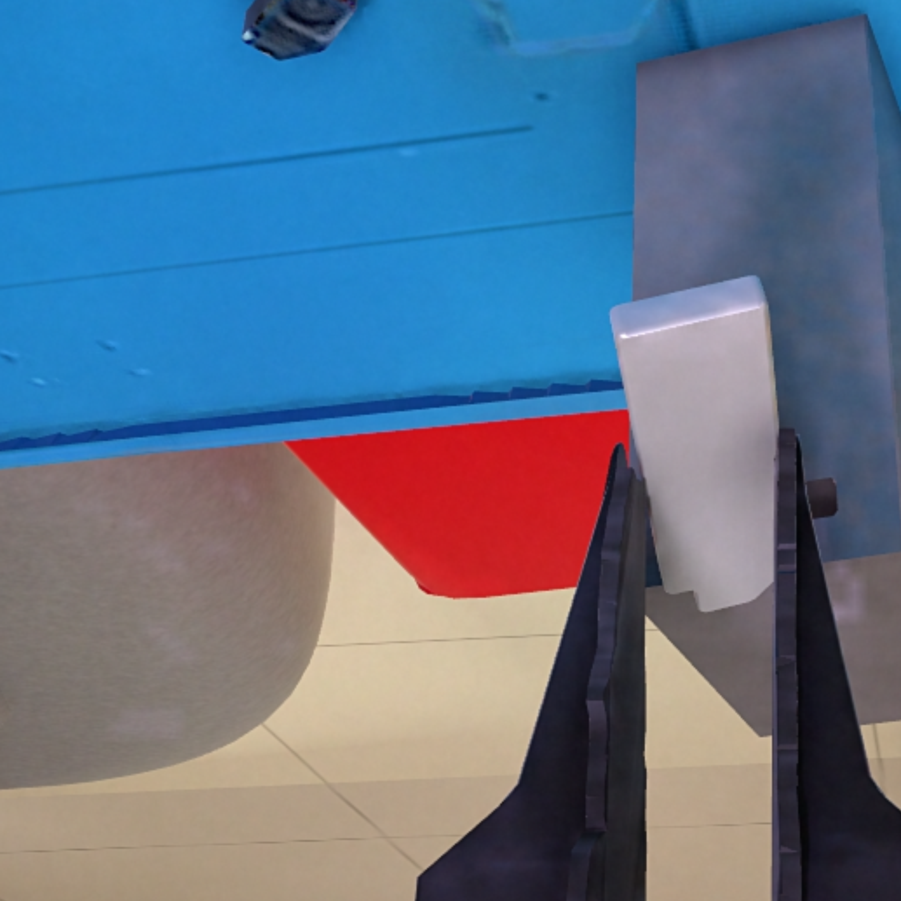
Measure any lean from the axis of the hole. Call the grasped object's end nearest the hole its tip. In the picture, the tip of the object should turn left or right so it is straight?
right
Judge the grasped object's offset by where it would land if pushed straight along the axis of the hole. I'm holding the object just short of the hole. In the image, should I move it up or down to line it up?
up
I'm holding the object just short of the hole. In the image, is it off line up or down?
down
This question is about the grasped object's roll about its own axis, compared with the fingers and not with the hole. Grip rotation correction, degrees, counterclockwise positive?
-15°
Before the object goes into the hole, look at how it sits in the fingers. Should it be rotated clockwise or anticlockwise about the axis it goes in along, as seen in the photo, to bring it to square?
It should be rotated clockwise.
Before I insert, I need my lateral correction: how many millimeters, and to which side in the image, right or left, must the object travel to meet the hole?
3.0 mm, right
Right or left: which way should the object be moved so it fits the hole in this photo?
right
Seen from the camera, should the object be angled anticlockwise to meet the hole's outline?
No
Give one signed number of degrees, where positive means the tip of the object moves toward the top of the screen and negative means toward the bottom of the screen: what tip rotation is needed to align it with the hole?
10
